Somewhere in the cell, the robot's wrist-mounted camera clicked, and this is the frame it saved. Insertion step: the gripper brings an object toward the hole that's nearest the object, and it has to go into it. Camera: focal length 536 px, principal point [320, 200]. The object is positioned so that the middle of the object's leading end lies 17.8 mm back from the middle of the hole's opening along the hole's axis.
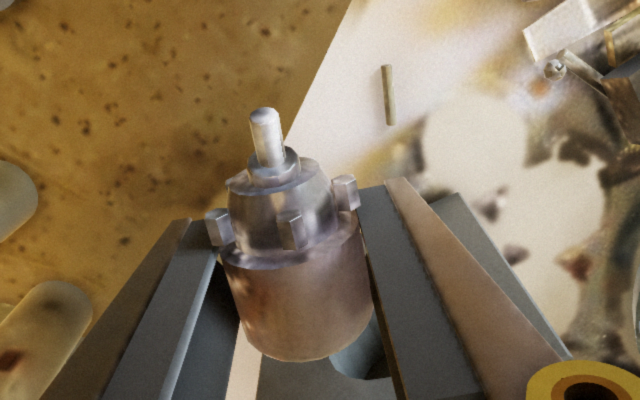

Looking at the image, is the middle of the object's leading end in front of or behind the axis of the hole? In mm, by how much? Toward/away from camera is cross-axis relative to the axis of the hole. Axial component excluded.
8.7 mm in front
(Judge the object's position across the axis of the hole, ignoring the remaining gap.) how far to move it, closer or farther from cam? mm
farther, 8.7 mm
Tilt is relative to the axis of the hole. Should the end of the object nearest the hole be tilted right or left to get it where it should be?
right
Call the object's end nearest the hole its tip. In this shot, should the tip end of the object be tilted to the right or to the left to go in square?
It should be tilted to the right.
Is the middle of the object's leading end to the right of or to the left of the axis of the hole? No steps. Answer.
left
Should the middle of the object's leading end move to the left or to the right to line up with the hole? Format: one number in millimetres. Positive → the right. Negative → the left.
15.6
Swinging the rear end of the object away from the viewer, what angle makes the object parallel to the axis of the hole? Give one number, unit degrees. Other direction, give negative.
6.3
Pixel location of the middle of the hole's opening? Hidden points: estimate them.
[390, 326]
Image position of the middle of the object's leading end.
[310, 320]
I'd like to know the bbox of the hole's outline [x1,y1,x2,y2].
[328, 282, 457, 379]
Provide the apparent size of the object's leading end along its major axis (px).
126
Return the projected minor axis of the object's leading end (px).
77
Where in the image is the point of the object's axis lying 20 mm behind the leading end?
[291, 242]
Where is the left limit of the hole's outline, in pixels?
[329, 361]
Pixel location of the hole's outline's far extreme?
[369, 296]
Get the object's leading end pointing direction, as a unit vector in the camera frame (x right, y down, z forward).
[0.19, 0.89, 0.42]
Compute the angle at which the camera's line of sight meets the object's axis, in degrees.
53.4
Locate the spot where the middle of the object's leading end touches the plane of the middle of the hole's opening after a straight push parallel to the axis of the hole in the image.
[344, 378]
